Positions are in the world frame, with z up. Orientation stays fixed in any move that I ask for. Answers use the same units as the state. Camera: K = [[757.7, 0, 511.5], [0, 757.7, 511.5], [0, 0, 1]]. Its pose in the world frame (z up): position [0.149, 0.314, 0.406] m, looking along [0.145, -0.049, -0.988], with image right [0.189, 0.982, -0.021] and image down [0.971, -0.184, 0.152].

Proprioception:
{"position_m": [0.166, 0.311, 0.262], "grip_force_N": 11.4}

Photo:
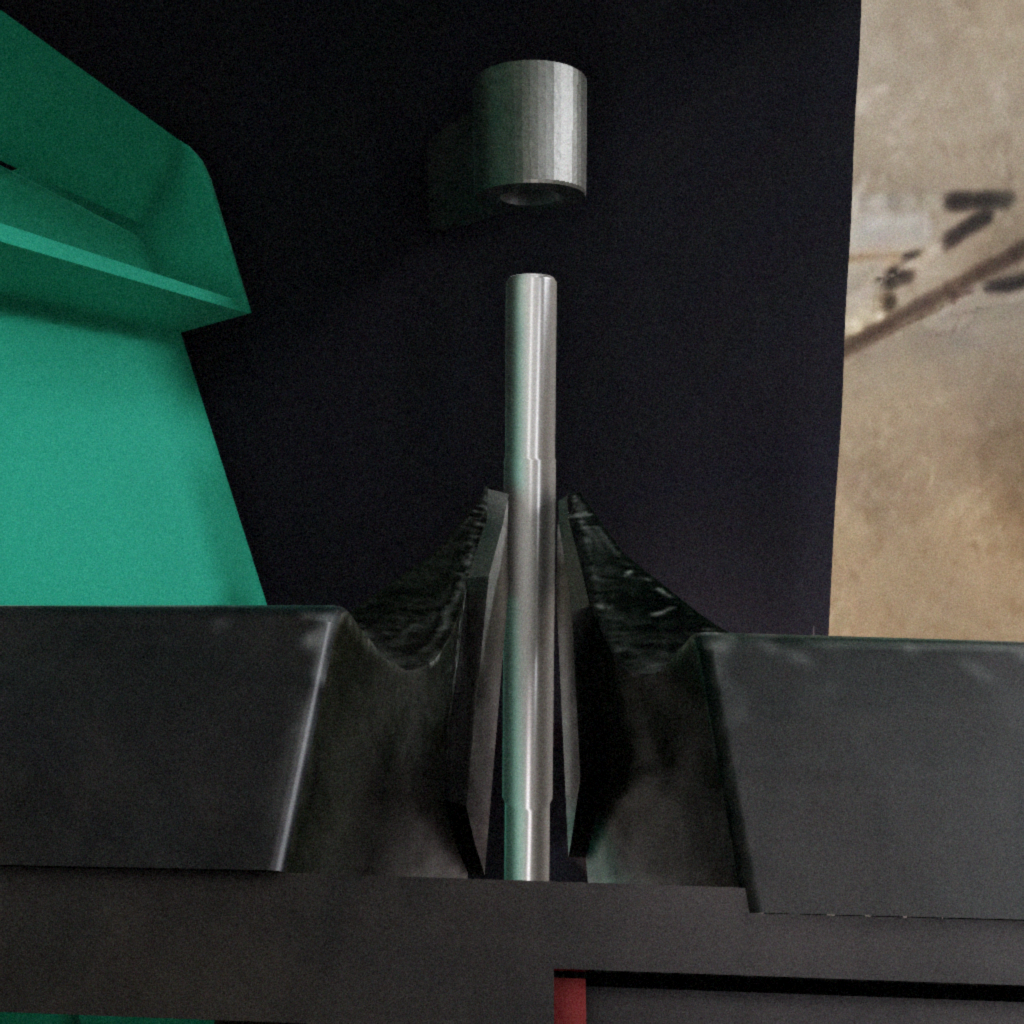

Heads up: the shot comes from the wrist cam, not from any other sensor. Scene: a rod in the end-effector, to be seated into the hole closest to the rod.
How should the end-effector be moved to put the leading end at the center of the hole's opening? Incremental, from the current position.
[-0.015, 0.003, -0.004]

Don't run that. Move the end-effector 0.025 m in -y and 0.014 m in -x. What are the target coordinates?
[0.152, 0.286, 0.262]

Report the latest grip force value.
11.4 N
